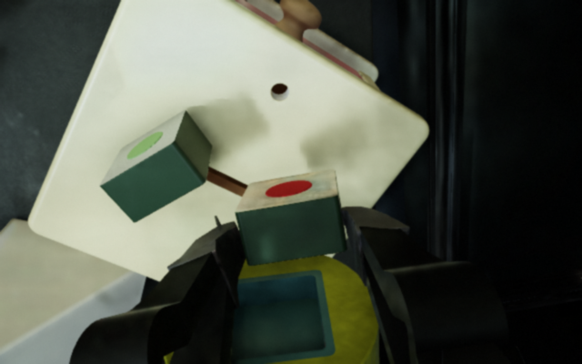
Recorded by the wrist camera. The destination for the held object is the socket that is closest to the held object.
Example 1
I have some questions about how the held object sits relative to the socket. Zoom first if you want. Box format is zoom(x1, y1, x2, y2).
zoom(140, 94, 410, 364)
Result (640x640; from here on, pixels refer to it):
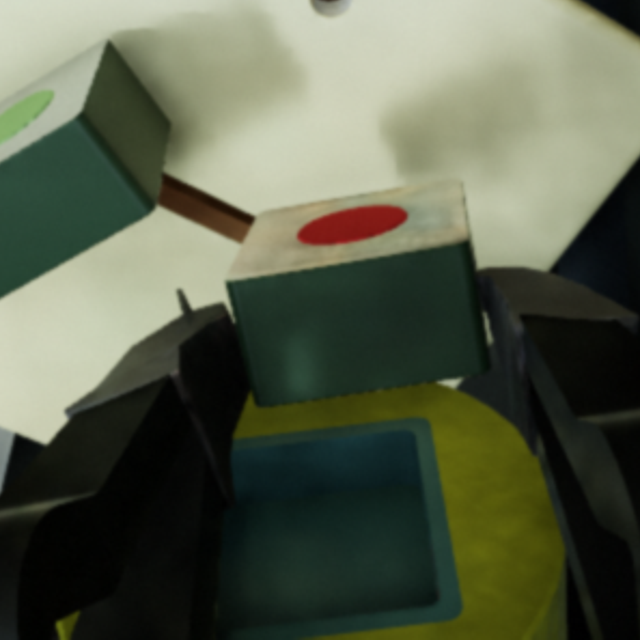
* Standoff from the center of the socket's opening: 20.8 mm
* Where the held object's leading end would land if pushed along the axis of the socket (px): (388, 440)

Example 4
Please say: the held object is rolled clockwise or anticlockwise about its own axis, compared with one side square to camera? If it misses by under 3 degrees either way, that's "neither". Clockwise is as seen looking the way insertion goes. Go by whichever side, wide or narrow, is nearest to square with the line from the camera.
Clockwise
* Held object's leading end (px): (376, 345)
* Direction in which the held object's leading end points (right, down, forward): [0.19, 0.94, 0.27]

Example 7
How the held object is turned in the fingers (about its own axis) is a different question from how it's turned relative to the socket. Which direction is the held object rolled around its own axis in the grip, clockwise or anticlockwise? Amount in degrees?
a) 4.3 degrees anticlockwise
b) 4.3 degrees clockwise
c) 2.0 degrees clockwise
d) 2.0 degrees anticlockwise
c

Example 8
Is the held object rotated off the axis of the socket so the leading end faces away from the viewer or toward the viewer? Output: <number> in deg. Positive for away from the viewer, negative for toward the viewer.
-13.9

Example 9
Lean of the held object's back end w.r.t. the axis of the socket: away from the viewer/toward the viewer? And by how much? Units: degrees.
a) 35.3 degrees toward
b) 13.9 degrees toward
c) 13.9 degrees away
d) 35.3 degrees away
c
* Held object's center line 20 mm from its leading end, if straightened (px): (364, 243)
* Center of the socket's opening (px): (307, 522)

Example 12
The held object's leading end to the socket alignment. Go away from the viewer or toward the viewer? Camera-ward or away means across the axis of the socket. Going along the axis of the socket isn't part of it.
Toward

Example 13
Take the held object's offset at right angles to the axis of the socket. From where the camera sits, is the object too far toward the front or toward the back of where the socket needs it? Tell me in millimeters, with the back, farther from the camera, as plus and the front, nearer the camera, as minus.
+16.6 mm

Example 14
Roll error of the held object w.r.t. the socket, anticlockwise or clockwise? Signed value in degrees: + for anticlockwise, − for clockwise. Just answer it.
-4.9

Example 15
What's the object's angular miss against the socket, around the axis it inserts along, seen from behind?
4.9 degrees clockwise

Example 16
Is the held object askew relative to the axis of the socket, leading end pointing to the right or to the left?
Right

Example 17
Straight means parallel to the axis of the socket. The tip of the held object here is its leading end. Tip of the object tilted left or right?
Right
